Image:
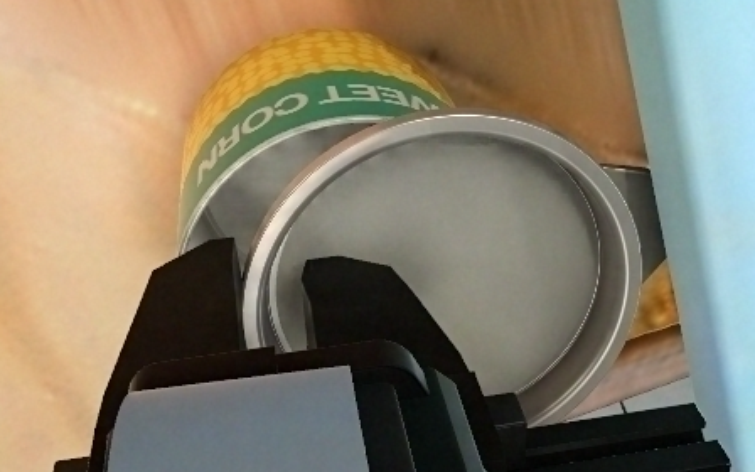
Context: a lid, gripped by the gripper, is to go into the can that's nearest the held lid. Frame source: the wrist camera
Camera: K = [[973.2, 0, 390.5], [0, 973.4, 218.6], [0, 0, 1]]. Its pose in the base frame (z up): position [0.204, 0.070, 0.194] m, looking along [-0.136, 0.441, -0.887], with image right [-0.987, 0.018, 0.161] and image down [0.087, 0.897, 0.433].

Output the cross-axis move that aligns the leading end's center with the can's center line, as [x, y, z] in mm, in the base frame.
[11.7, 4.4, 0.0]
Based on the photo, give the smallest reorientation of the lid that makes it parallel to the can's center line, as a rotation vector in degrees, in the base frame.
[0, 0, 0]
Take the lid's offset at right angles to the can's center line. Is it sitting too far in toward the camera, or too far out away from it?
Too far in toward the camera
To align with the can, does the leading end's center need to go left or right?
Left
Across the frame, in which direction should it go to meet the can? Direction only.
left
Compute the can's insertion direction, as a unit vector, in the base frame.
[0.00, 0.00, -1.00]
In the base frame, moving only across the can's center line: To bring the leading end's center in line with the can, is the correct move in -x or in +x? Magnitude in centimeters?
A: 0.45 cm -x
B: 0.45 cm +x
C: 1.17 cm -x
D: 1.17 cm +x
D
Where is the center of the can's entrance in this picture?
(357, 286)
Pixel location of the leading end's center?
(435, 278)
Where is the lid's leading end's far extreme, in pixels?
(476, 408)
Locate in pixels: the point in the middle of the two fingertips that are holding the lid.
(273, 306)
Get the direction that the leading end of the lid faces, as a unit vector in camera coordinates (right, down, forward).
[-0.16, -0.43, 0.89]
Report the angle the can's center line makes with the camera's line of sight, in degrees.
31 degrees
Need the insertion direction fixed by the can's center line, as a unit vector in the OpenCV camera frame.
[-0.16, -0.43, 0.89]
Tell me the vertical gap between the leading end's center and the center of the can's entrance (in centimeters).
0.77 cm
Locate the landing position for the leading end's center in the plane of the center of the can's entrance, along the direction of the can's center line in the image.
(426, 256)
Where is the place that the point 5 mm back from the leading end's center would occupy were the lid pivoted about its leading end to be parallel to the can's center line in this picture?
(442, 294)
